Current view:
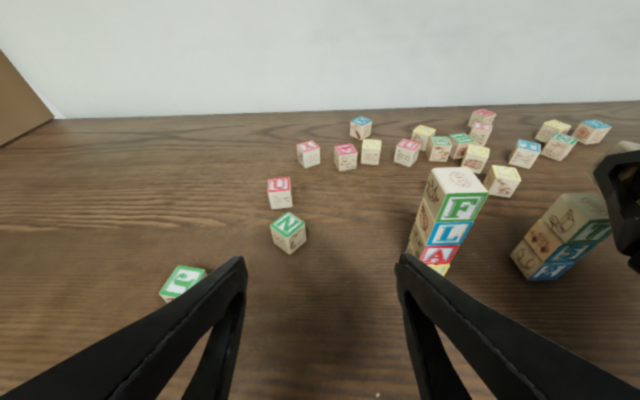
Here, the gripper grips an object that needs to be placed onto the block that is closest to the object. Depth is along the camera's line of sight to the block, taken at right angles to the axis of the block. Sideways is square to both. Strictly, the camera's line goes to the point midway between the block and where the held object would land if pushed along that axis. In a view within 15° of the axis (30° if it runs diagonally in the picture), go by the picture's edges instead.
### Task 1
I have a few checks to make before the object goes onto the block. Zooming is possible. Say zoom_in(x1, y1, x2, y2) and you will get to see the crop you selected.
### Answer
zoom_in(510, 150, 640, 280)
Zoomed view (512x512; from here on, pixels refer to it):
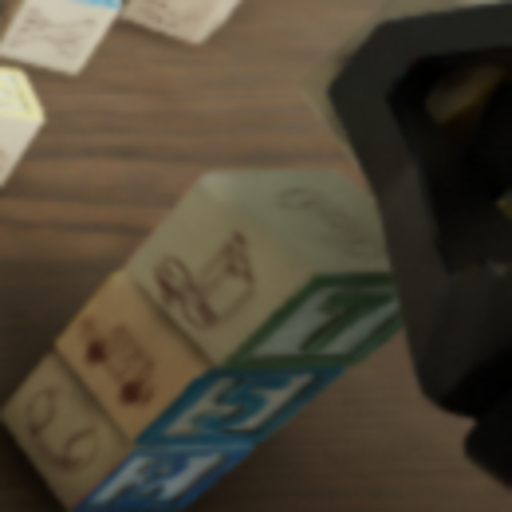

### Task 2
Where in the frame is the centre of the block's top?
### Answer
x=329, y=217

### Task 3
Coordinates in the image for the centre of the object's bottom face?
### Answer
x=416, y=158

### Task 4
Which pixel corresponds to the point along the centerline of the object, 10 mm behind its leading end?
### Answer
x=468, y=117

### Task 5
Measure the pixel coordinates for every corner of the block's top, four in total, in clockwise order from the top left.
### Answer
x=201, y=170, x=337, y=165, x=473, y=269, x=320, y=274

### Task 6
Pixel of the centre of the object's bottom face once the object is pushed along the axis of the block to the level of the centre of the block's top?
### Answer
x=338, y=234

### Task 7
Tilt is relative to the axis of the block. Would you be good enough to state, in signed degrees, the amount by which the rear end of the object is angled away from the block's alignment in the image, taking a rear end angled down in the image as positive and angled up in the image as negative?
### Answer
+6°

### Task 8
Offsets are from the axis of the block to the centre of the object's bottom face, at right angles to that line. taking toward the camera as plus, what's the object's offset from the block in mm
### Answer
+5 mm

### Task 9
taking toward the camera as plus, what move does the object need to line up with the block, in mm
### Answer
-5 mm

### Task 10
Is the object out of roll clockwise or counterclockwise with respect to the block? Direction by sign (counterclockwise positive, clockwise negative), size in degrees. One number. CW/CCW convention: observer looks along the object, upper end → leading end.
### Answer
-20

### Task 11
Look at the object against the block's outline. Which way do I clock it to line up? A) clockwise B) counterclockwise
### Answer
B
